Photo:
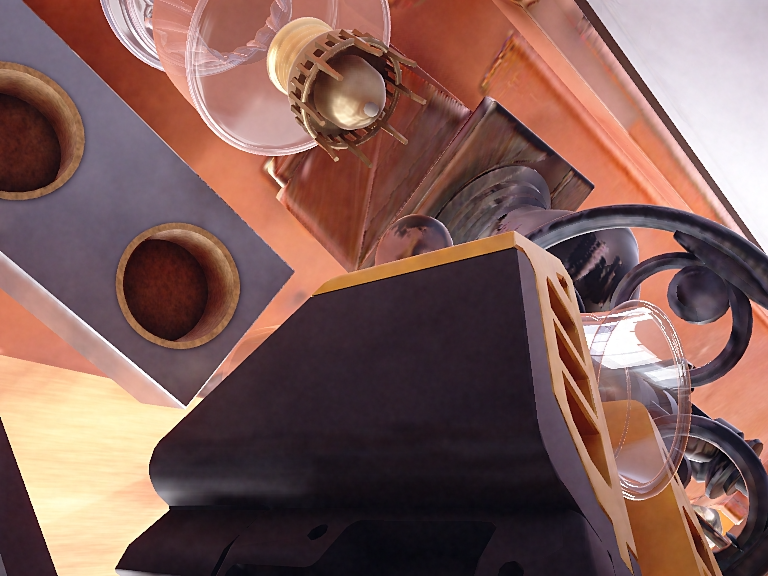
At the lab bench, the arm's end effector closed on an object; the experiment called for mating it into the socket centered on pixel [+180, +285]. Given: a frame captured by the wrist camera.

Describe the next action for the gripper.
Tilt the object's rear end 9 deg closer to the camera, pivoting on its leading end. Shift the object 2.78 cm up in the image and 1.20 cm closer to the camera. Then push it straight in.

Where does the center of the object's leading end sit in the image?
(268, 380)

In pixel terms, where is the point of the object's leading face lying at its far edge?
(311, 373)

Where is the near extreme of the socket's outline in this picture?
(122, 288)

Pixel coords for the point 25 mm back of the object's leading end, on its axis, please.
(328, 383)

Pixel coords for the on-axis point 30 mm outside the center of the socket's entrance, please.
(220, 274)

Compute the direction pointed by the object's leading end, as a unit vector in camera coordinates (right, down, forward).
[-0.68, 0.06, 0.73]

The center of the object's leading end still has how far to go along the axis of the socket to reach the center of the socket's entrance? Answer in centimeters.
2.62 cm

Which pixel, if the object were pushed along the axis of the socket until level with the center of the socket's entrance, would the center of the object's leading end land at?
(229, 379)
